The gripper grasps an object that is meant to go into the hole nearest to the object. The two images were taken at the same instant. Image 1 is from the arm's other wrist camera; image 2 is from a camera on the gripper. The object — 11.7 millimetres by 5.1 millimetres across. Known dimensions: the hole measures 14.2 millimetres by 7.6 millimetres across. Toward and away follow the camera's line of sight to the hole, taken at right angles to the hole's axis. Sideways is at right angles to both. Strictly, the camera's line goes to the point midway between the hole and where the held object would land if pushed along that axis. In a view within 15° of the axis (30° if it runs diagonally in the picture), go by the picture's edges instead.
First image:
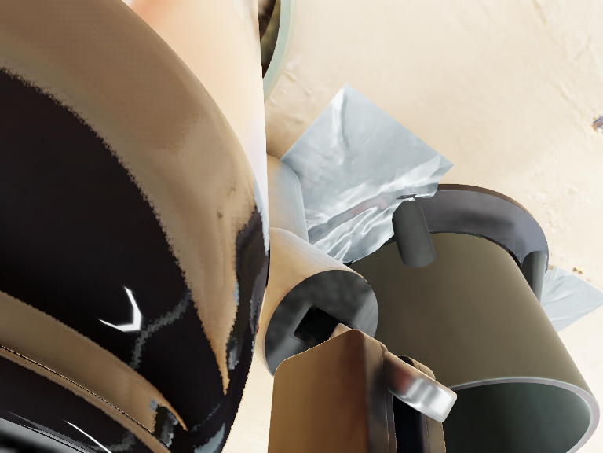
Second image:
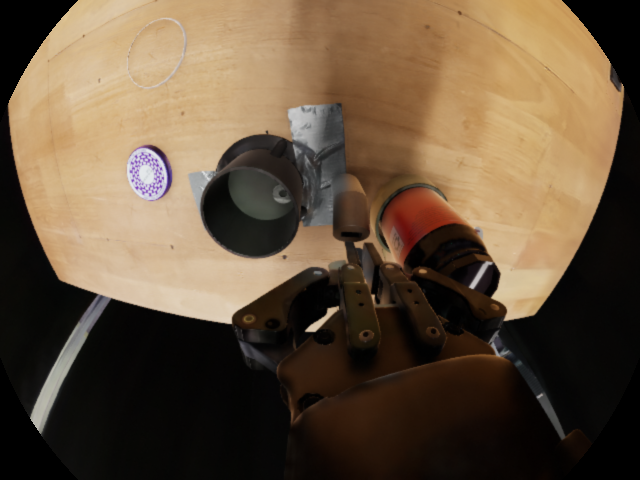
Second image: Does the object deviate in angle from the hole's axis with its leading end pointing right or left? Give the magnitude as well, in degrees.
Left, 1 deg

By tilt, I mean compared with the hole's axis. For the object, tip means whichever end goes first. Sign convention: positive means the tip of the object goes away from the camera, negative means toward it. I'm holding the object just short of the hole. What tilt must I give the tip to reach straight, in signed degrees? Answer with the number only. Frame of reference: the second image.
5

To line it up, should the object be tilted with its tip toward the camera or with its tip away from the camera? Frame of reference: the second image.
Tilt it 5° with its tip away from the camera.

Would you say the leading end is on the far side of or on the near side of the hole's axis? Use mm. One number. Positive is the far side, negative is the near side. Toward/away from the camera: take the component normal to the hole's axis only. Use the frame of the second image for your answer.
+2.5

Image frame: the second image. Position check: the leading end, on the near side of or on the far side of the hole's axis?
Far side

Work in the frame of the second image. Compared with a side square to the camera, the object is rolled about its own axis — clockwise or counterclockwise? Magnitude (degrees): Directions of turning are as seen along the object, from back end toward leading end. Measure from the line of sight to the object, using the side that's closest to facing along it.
Hard to tell from this view: somewhere between 22 deg clockwise and 10 deg counterclockwise. A closer look or another angle would help.

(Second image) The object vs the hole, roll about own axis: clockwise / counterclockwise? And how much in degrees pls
Clockwise, 1 deg

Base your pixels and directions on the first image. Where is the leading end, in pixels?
(344,340)

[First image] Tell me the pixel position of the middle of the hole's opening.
(324,331)

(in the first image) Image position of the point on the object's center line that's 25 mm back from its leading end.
(437,401)

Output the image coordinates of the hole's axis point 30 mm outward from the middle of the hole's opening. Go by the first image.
(416,411)

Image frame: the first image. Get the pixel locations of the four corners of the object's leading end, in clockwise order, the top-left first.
(334,319), (367,338), (354,360), (321,342)

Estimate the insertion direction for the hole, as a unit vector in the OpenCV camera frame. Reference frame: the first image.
[-0.47, -0.27, 0.84]

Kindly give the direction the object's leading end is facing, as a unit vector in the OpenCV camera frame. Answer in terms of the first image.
[-0.50, -0.19, 0.85]

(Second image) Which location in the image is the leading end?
(355,248)

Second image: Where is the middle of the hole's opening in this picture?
(351,234)

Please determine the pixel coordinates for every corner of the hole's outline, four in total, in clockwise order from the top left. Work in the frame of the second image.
(342,232), (361,233), (359,237), (341,236)

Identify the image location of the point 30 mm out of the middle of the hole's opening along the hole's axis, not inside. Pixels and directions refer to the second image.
(351,271)

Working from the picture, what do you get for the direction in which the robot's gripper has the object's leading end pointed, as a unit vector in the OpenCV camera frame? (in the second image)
[0.02, -0.94, 0.34]

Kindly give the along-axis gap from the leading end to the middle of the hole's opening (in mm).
10.5 mm

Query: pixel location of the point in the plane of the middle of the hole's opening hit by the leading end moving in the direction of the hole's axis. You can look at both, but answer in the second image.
(355,236)

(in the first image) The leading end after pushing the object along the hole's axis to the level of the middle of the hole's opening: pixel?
(318,317)
